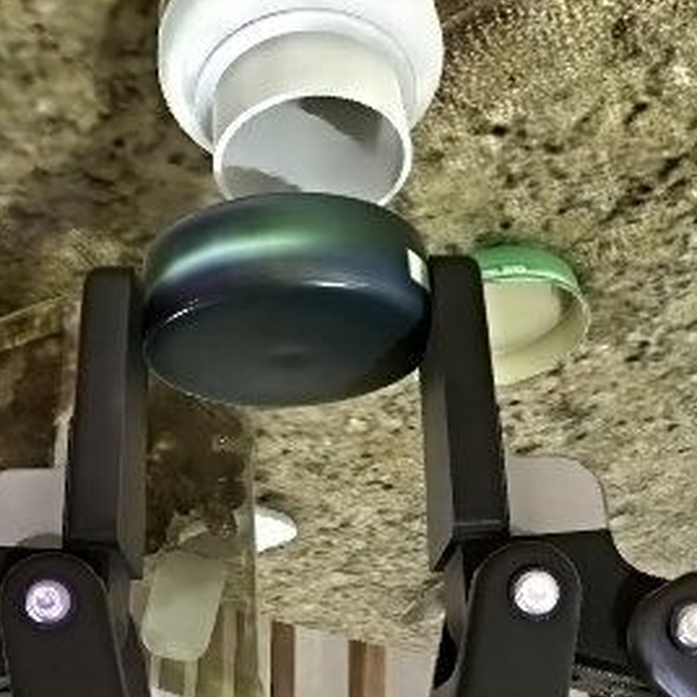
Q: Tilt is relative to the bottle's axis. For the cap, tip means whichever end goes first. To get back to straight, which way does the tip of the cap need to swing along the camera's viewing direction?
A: Away from the camera

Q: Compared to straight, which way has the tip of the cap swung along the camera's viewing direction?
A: Toward the camera

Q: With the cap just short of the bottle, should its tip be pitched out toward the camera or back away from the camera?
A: Back away from the camera

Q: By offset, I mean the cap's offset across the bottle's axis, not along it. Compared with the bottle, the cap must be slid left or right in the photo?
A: Right

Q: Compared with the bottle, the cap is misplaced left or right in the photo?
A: Left

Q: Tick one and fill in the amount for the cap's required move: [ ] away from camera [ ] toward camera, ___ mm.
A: Away from camera, 2.6 mm

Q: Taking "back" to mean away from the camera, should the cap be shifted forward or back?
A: back

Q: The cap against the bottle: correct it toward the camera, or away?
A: away
